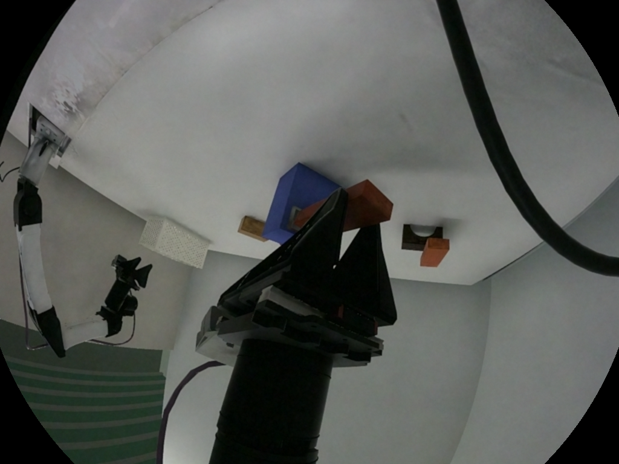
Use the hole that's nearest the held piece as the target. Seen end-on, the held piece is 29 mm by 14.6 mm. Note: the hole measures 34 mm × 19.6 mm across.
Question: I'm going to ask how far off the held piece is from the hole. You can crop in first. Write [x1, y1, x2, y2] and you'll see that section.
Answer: [260, 170, 420, 330]
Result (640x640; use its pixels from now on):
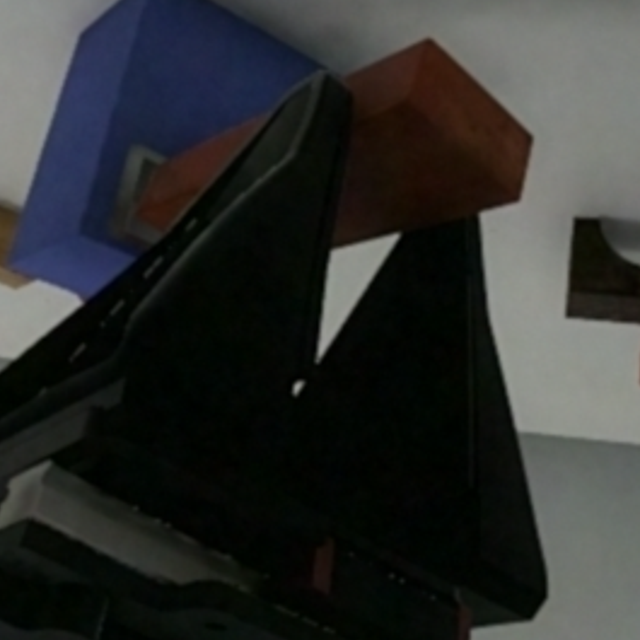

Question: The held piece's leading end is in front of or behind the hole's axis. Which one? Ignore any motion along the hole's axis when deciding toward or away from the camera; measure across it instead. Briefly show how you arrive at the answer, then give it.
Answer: Leading end at (191, 222), hole at (192, 219)
Gap along the axis ≈ 4.9 mm
Pushed straight in, it lands at (181, 226)
Its miss has a component of 13.0 px toward the viewer
Scale that way ≈ 3.41 px/mm
Offset = 13.0 / 3.41 = 3.8 mm
Final answer: in front

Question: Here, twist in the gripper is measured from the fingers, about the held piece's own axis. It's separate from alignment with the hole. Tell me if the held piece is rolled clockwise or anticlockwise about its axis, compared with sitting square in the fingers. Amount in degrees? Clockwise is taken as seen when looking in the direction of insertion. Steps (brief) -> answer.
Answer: Across its leading end, its midline runs from (144, 189) to (237, 253)
Square in the fingers, that would run from (144, 187) to (236, 255)
So it's rolled about 2° anticlockwise
Final answer: 2° anticlockwise

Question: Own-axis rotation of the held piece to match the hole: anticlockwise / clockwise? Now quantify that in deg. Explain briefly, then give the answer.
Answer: Across its leading end, its midline runs from (144, 189) to (237, 253)
Matched to the hole, that would run from (140, 199) to (240, 244)
So it's rolled about 10° clockwise
Final answer: 10° anticlockwise
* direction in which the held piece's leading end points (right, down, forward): [-0.54, 0.17, 0.83]
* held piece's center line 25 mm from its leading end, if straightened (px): (253, 199)
